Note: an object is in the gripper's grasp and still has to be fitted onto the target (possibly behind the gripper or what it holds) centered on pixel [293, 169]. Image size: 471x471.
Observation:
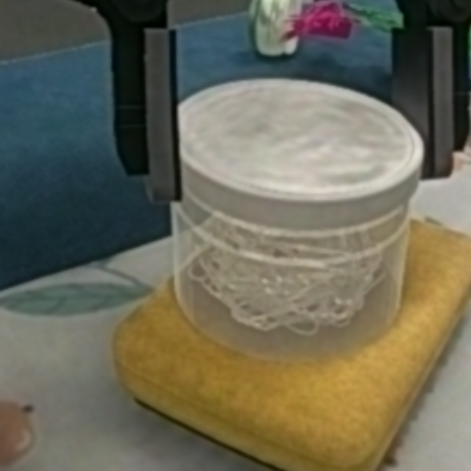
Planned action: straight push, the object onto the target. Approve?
Yes. It's lined up and straight, so slide it straight on.
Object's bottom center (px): (294, 159)
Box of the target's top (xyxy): [175, 117, 410, 236]
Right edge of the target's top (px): (411, 178)
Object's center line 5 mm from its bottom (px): (295, 141)
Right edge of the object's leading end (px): (419, 169)
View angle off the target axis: 61°
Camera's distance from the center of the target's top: 19.2 cm
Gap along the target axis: 3 mm
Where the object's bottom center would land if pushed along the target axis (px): (293, 168)
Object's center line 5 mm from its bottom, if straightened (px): (295, 141)
